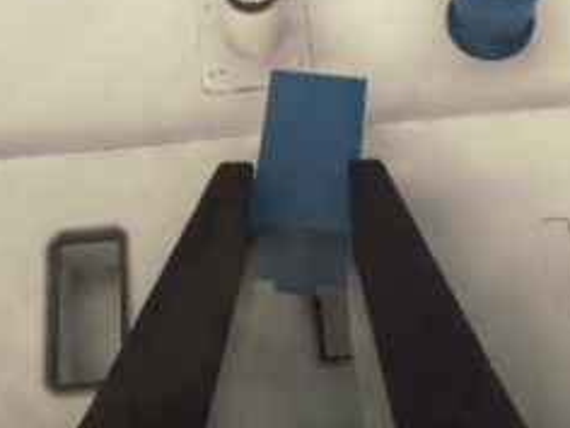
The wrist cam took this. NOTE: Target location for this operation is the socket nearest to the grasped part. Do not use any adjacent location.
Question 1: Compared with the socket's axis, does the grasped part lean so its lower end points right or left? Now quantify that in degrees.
left, 1 degree
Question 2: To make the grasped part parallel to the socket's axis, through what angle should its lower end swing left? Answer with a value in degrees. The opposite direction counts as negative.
-1
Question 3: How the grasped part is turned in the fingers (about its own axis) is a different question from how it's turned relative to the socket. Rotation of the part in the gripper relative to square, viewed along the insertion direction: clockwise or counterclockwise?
Clockwise
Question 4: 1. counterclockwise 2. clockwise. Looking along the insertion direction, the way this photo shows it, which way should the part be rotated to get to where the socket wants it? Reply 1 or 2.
1
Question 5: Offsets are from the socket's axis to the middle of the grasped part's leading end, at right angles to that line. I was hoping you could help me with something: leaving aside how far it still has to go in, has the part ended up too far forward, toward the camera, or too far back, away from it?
back
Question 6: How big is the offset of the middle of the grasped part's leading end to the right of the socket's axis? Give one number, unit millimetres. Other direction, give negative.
-6.7
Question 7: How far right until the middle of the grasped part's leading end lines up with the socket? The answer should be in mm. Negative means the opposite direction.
6.7
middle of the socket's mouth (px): (359, 282)
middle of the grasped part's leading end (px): (310, 237)
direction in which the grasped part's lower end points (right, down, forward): [-0.01, 0.55, 0.83]
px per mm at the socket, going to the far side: 7.0
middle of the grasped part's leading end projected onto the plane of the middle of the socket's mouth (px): (311, 249)
